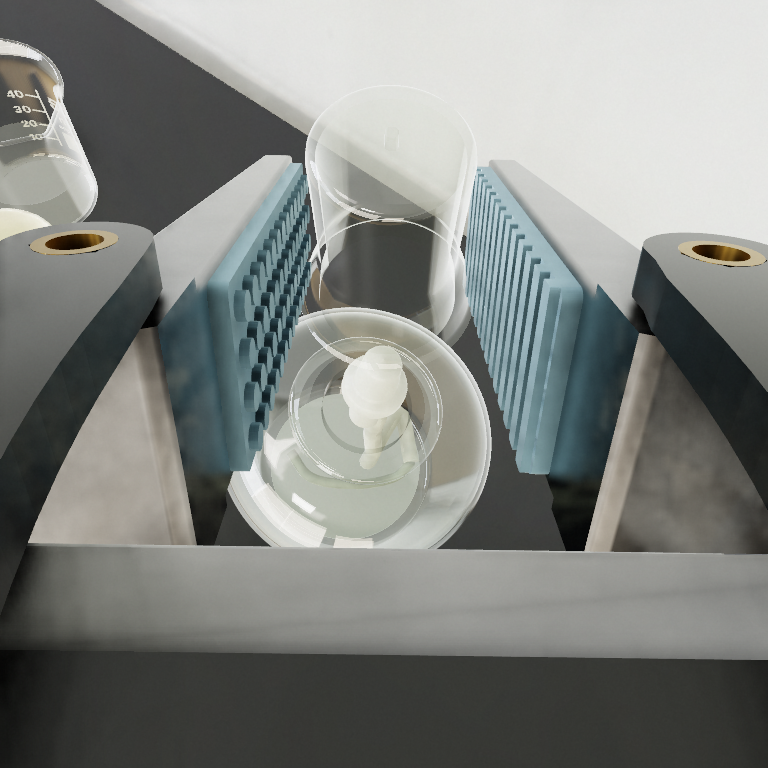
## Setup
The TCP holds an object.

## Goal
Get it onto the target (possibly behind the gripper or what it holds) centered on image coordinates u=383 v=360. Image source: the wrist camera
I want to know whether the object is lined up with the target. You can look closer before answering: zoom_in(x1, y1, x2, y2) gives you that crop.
zoom_in(250, 110, 550, 410)
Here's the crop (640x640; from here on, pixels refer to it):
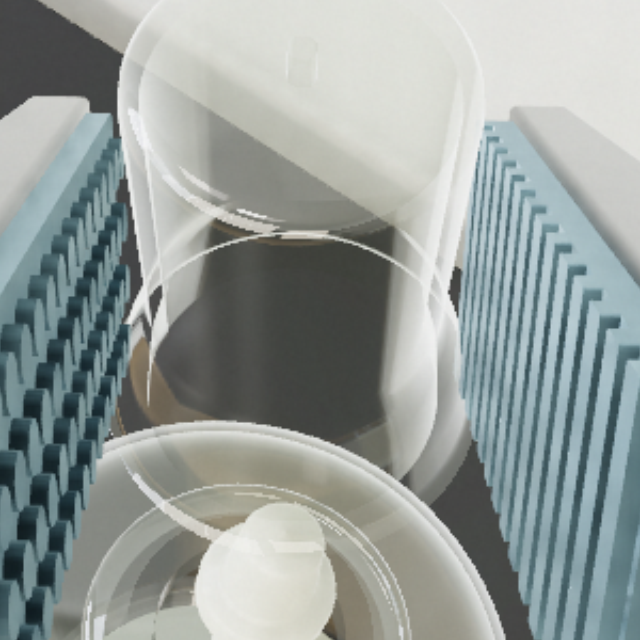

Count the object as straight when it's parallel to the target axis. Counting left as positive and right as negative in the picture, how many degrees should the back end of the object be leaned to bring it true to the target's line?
-7.5°

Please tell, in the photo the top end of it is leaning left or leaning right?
left

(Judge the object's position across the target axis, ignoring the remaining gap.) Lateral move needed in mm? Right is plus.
4.0 mm

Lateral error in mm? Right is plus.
-4.0 mm

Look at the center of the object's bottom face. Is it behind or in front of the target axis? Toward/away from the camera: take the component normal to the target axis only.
in front

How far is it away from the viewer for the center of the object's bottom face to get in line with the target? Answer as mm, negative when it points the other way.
1.2
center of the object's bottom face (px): (292, 389)
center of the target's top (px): (285, 534)
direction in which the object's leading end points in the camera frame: [-0.01, 0.37, 0.93]
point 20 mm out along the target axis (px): (313, 456)
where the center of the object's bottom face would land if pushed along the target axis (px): (249, 532)
